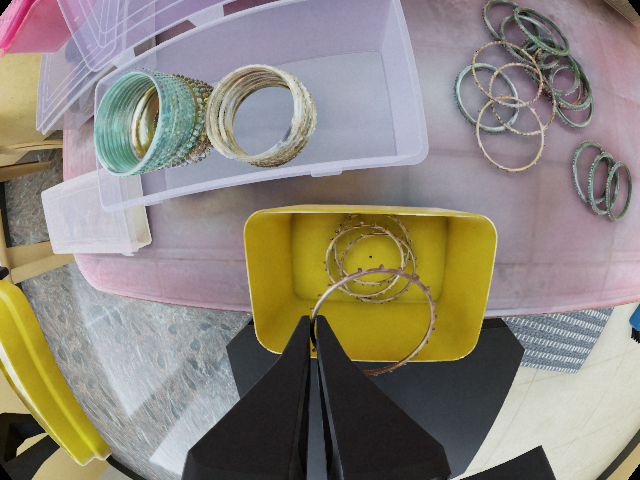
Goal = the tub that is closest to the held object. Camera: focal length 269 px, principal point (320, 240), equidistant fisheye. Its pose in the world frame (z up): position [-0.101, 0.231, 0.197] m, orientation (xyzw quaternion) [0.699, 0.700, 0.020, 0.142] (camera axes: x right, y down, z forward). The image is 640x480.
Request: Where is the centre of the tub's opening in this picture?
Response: (369, 294)
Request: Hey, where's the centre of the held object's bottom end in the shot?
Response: (374, 326)
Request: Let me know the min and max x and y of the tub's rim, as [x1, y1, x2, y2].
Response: [244, 212, 497, 357]
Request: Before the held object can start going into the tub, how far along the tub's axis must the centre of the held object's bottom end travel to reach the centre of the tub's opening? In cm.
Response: 2.06 cm
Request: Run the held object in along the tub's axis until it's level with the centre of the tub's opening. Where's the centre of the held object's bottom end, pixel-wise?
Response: (373, 304)
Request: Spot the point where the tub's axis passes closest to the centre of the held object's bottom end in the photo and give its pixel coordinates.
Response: (369, 314)
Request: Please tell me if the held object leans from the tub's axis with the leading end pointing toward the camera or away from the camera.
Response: toward
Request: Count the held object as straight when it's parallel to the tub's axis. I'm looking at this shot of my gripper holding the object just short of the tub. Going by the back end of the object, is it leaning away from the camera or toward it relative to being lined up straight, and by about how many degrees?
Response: Away from the camera, 3°
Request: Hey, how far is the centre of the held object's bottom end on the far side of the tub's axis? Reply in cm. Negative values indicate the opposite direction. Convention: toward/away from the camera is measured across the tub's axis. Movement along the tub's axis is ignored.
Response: 0.58
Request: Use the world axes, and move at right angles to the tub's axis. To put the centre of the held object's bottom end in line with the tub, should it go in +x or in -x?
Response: -x
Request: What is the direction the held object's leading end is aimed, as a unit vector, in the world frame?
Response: [-0.04, -0.18, -0.98]
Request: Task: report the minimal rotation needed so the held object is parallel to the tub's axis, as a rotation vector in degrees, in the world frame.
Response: [11, -2, 0]
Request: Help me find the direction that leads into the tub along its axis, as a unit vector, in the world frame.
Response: [0.00, 0.00, -1.00]
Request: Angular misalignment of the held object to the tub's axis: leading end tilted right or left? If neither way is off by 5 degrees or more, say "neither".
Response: left
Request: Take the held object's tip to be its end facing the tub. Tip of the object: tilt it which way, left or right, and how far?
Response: 10° to the right
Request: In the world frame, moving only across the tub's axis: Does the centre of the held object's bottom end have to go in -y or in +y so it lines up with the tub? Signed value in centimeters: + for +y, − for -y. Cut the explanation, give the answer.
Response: -0.23
